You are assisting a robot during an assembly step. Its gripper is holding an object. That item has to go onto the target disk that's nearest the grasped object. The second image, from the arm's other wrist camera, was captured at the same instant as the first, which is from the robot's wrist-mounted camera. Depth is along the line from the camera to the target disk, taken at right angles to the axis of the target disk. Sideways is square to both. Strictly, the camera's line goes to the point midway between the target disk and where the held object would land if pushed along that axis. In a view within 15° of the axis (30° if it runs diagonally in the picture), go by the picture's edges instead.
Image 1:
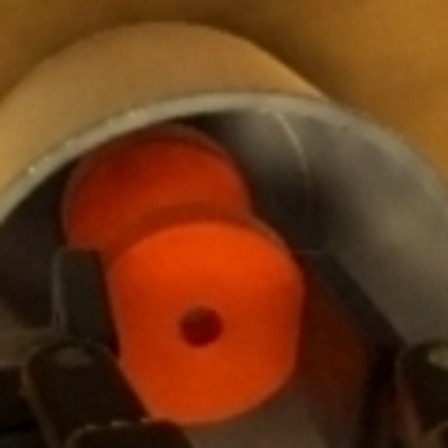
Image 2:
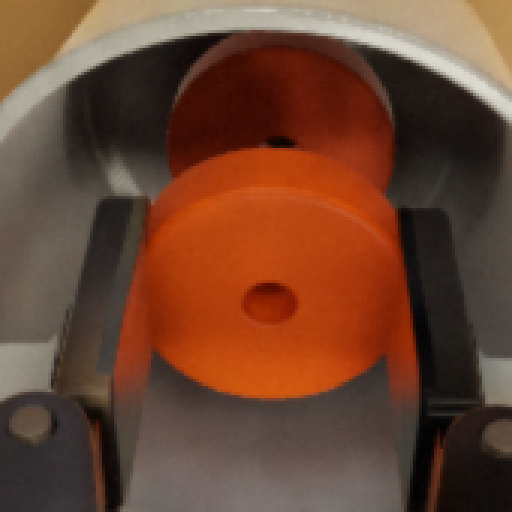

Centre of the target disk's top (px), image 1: (160, 227)
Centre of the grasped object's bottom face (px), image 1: (189, 300)
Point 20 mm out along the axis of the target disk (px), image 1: (179, 276)
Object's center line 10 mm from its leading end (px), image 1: (199, 327)
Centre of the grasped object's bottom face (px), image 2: (271, 256)
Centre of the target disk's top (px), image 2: (279, 154)
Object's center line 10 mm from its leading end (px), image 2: (270, 304)
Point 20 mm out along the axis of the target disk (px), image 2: (273, 221)
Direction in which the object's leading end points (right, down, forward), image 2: [-0.01, -0.59, 0.81]
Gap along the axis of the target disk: 28.7 mm
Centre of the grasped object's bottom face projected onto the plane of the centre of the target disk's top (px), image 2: (280, 156)
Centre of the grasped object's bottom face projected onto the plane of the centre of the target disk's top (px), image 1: (159, 226)
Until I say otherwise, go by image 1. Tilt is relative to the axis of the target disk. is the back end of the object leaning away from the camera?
no
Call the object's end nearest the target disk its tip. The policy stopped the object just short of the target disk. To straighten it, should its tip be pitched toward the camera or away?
Its tip should be pitched toward the camera.
